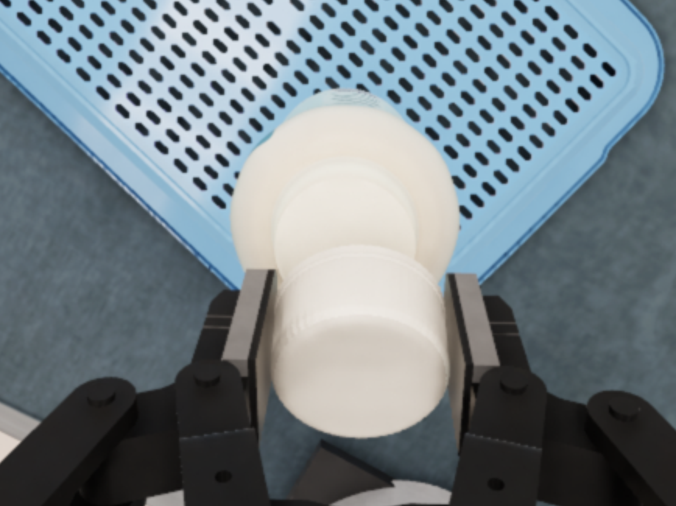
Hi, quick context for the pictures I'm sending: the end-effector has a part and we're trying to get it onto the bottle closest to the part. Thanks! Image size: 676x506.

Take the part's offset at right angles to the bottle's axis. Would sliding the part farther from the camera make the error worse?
Yes
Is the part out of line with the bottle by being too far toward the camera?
No
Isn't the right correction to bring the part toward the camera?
Yes
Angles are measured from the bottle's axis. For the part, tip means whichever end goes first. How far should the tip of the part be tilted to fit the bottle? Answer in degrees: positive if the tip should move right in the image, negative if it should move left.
-2°
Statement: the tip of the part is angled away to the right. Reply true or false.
true
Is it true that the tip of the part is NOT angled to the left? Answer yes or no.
yes
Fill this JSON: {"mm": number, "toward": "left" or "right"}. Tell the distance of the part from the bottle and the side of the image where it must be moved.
{"mm": 3, "toward": "left"}
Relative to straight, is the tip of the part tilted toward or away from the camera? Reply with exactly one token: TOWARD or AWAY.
TOWARD
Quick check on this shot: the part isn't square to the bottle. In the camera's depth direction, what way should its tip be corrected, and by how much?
Away from the camera, 24°
